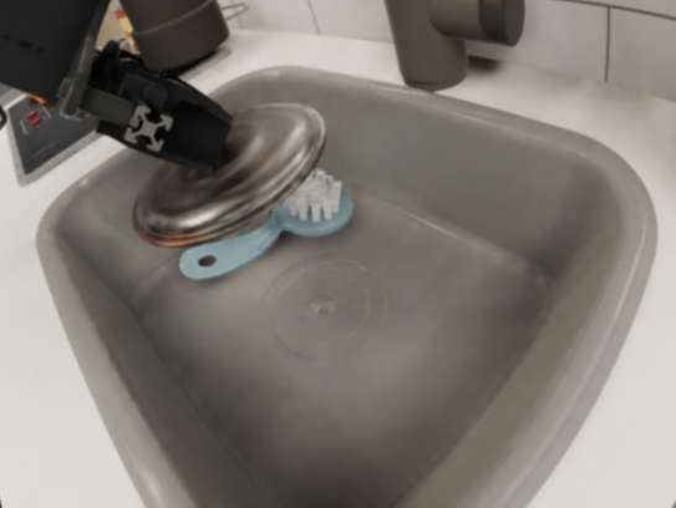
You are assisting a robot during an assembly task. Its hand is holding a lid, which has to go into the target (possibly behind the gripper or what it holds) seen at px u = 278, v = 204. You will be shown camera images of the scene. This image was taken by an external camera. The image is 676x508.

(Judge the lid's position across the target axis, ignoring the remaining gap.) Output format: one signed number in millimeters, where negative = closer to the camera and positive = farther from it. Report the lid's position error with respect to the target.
28
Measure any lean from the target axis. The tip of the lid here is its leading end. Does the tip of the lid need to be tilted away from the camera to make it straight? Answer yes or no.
yes
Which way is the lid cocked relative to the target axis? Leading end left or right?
Right
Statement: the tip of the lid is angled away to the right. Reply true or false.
true
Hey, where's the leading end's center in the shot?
(224, 167)
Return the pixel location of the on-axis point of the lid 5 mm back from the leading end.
(219, 158)
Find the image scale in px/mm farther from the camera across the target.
1.7
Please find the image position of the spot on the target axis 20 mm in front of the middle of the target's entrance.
(262, 162)
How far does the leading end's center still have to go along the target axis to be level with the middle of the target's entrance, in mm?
6 mm
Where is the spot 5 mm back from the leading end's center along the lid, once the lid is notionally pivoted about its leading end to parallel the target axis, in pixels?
(220, 158)
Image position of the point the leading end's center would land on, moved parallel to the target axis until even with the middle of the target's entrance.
(230, 179)
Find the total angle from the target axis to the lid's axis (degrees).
8°
